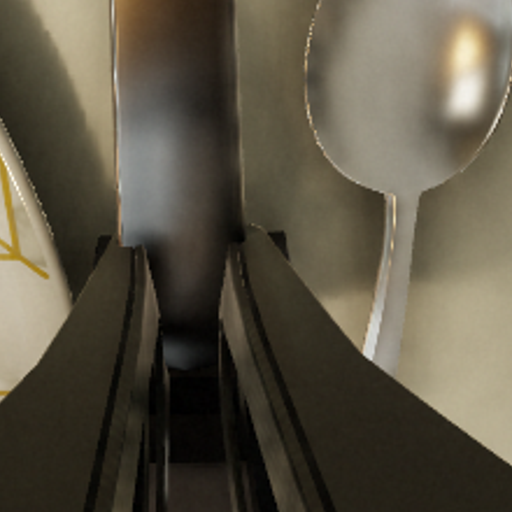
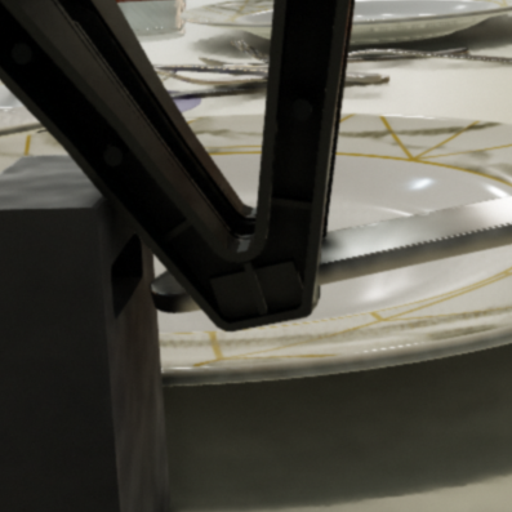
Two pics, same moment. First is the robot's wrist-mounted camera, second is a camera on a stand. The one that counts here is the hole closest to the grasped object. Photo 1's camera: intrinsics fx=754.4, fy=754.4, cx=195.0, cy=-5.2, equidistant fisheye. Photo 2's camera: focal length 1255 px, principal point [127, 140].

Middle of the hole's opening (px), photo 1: [201, 395]
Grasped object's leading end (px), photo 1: [188, 362]
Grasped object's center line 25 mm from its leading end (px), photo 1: [181, 241]
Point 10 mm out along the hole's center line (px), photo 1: [199, 343]
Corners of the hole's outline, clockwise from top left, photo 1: [127, 377], [276, 373], [280, 411], [123, 415]
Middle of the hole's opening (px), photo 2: [127, 271]
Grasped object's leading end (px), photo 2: [153, 292]
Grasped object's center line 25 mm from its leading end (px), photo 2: [320, 258]
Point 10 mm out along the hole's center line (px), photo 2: [195, 270]
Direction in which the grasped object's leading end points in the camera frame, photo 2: [-0.94, 0.23, 0.24]
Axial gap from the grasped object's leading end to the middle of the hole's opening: 3.1 mm
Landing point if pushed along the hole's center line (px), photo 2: [132, 292]
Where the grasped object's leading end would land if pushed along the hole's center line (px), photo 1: [189, 378]
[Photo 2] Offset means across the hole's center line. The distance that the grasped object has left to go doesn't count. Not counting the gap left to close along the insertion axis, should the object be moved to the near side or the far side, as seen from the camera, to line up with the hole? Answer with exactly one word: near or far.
near
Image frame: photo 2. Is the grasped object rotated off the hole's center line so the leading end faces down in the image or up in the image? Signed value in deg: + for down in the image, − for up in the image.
11
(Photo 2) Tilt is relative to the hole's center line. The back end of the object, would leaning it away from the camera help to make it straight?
Yes
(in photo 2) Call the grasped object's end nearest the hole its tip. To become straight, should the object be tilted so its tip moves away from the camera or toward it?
It should be tilted so its tip moves toward the camera.
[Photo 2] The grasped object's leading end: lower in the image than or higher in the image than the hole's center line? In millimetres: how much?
3.1 mm lower
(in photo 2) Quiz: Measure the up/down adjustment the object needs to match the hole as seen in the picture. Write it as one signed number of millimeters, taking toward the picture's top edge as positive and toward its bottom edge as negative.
+3.1 mm
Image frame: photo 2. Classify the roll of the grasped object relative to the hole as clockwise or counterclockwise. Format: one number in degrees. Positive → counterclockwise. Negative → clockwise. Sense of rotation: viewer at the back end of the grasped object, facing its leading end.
3
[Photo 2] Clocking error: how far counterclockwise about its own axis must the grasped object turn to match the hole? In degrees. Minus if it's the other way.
-3
